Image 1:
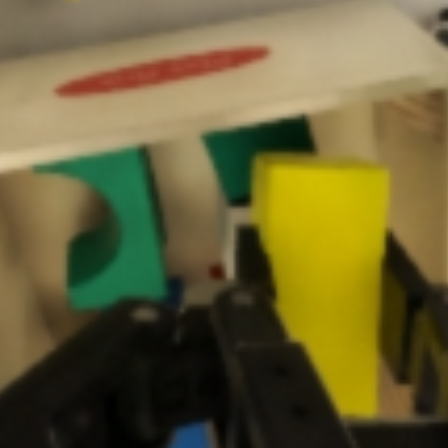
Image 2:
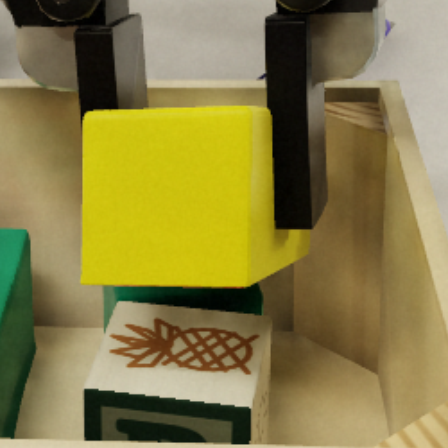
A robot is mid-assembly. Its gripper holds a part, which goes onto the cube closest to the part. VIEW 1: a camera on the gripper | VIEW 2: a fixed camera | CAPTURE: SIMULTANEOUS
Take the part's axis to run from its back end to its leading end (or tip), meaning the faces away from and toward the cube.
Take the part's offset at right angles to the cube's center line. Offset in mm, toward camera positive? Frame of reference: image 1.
3.7 mm

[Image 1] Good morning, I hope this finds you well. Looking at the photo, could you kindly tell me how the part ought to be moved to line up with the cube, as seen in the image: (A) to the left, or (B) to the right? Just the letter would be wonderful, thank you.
A

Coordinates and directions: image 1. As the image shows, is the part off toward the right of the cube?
Yes

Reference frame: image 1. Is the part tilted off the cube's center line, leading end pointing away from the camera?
Yes

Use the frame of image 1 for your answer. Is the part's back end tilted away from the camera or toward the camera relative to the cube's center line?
Toward

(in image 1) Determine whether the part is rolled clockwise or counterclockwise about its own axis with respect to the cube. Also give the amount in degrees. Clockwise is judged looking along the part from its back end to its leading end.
Clockwise, 3°

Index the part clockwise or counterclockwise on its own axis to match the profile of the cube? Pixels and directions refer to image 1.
Counterclockwise
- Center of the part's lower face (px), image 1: [301, 261]
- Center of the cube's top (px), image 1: [278, 245]
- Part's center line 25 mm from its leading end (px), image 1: [317, 288]
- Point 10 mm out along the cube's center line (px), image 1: [285, 267]
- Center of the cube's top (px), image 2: [180, 349]
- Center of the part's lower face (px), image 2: [204, 269]
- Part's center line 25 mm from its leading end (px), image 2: [201, 131]
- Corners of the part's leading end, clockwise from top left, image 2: [77, 286], [168, 253], [310, 254], [250, 289]
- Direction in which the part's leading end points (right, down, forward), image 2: [0.02, 1.00, -0.01]
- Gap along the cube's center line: 14.3 mm
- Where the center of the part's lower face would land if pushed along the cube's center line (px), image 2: [204, 336]
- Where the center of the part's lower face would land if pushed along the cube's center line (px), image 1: [290, 230]

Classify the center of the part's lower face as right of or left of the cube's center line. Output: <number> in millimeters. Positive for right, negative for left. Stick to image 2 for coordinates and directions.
4.4

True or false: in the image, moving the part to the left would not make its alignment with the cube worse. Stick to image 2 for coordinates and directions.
True

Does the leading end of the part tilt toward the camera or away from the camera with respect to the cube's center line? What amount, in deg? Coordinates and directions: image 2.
Toward, 24°

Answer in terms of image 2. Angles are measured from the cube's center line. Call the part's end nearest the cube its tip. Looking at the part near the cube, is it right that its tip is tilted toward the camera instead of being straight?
Yes
